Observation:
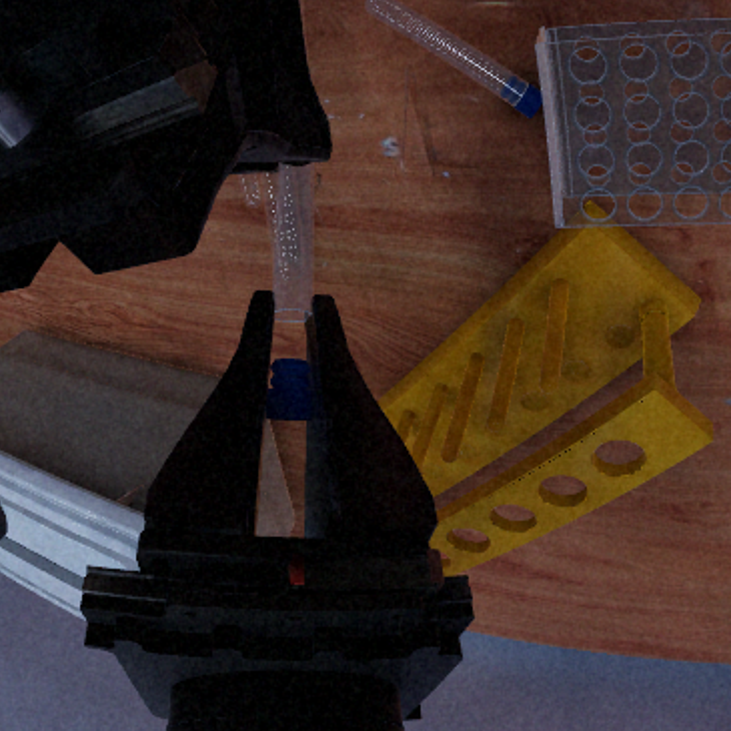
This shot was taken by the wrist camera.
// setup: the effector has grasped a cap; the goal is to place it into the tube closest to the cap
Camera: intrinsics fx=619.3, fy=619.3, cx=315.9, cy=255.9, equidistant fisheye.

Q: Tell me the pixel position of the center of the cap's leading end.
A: x=290, y=360

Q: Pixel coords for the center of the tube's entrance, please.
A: x=292, y=316

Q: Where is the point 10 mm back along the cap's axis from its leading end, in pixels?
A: x=289, y=395

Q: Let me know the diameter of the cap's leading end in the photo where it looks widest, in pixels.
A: 39

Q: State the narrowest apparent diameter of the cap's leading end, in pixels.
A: 5

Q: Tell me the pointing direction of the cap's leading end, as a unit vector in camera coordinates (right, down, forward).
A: [0.02, -0.96, 0.29]

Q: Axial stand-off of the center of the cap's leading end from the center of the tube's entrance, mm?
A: 12.7 mm

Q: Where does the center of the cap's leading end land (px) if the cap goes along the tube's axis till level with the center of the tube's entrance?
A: x=291, y=317

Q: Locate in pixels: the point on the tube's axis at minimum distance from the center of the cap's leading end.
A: x=291, y=359

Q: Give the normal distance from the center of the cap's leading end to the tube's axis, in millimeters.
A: 1.6
